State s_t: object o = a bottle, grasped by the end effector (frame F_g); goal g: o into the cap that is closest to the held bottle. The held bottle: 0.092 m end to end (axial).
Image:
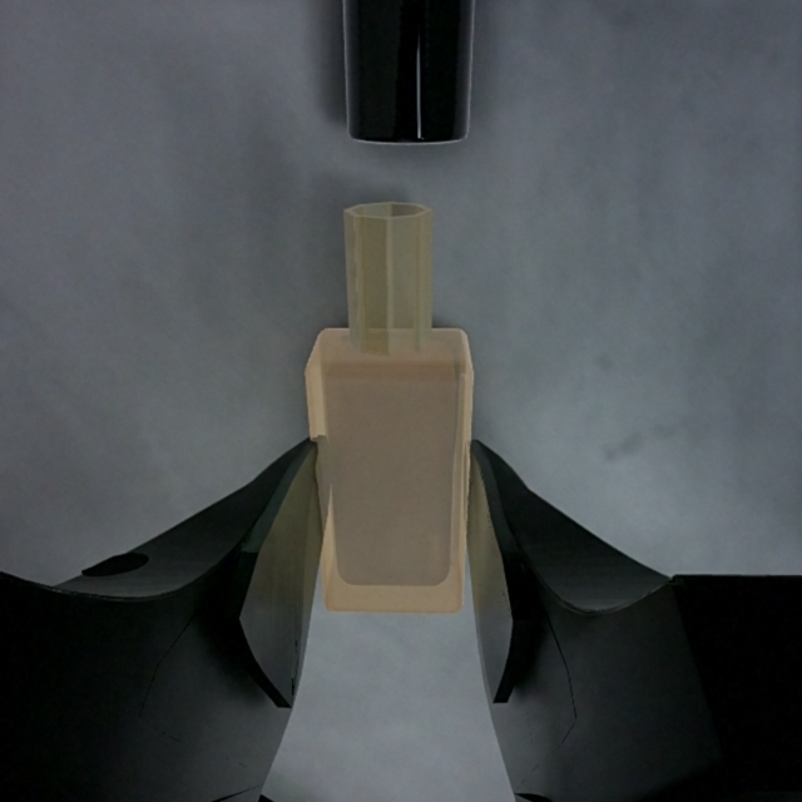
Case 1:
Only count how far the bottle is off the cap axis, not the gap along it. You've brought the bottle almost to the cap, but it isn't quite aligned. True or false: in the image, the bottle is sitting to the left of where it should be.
True
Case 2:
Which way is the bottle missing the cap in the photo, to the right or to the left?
It's missing it to the left.
